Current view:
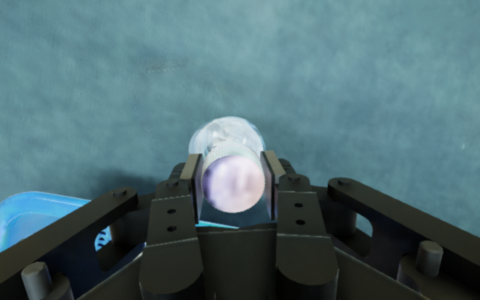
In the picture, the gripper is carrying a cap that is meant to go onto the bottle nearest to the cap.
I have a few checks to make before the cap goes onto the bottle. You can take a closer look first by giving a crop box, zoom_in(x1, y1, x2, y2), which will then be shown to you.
zoom_in(190, 130, 290, 230)
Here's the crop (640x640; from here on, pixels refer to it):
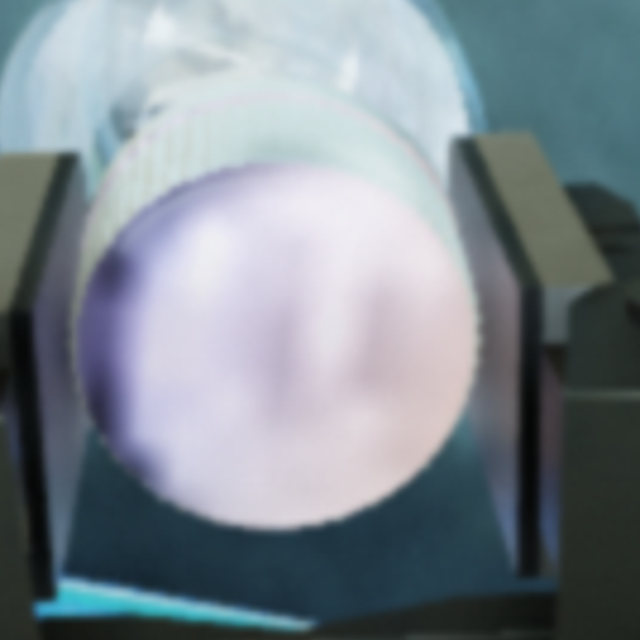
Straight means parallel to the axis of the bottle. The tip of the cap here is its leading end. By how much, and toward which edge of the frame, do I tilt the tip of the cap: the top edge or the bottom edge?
10.4° toward the bottom edge
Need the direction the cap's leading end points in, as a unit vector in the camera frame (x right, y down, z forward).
[-0.05, -0.30, 0.95]
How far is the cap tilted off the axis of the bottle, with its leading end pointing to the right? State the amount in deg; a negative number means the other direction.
-0.7
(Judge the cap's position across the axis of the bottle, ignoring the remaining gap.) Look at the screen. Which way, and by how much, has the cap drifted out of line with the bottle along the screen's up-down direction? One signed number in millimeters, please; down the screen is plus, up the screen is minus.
+1.8 mm
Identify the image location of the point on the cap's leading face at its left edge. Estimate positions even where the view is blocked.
(84, 258)
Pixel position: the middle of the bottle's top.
(238, 228)
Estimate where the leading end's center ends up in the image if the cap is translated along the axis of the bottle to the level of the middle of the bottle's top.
(271, 247)
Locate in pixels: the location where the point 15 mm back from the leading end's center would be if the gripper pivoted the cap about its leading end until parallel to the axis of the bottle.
(272, 293)
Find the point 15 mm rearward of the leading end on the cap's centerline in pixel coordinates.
(275, 326)
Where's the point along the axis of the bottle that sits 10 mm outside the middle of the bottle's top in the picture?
(237, 250)
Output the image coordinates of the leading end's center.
(271, 255)
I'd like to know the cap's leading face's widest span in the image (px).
373 px
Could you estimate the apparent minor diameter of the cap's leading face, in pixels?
345 px
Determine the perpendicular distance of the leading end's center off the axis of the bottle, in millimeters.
3.4 mm
